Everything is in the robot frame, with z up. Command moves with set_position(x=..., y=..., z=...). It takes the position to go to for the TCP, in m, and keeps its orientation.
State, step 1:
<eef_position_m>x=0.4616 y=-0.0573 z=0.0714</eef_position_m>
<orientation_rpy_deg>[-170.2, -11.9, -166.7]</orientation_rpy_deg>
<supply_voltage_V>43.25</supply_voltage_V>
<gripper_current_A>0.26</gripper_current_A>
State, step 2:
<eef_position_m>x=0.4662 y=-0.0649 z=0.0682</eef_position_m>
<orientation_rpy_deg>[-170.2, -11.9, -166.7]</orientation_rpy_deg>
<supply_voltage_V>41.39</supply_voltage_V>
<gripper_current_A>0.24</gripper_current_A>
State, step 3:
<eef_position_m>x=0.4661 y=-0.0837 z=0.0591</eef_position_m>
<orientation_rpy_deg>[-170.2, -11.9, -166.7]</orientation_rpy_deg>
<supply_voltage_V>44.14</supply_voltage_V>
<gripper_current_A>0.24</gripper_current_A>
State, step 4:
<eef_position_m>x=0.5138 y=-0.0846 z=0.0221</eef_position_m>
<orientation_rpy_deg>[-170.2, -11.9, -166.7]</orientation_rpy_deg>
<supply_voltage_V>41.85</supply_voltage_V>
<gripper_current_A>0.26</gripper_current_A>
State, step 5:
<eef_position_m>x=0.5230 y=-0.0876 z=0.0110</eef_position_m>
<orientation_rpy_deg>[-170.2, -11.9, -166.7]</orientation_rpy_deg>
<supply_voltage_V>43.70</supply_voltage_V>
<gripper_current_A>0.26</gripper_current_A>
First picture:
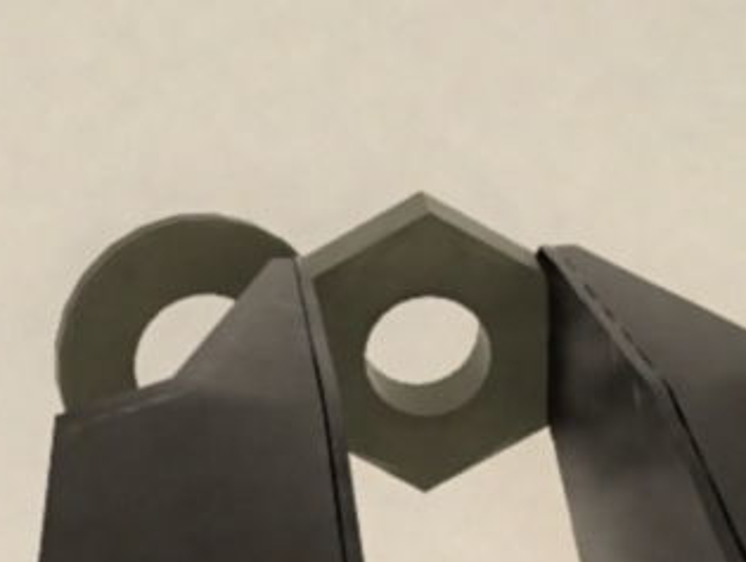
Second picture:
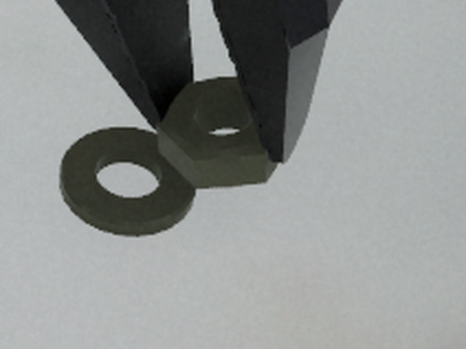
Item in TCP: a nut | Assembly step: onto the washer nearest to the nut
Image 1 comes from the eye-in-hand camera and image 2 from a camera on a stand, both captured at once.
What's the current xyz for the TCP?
x=0.5230 y=-0.0876 z=0.0110

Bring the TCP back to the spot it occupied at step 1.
set_position(x=0.4616, y=-0.0573, z=0.0714)
